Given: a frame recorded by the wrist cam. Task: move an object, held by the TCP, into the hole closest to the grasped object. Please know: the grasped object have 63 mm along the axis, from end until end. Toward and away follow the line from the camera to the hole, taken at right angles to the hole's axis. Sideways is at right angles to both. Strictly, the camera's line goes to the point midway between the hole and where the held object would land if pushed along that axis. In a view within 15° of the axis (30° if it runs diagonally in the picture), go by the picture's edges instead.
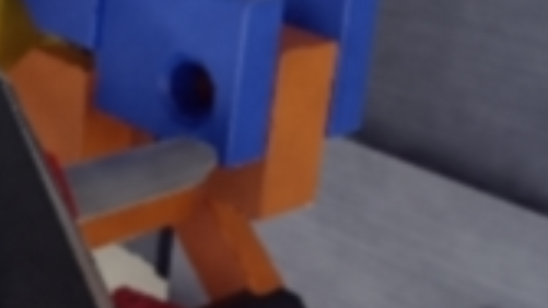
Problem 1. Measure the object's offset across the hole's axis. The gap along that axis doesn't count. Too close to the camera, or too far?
Too close.
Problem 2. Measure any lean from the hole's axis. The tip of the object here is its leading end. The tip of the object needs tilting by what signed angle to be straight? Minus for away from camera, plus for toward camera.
+3°
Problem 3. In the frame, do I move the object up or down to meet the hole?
up
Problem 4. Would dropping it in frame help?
No
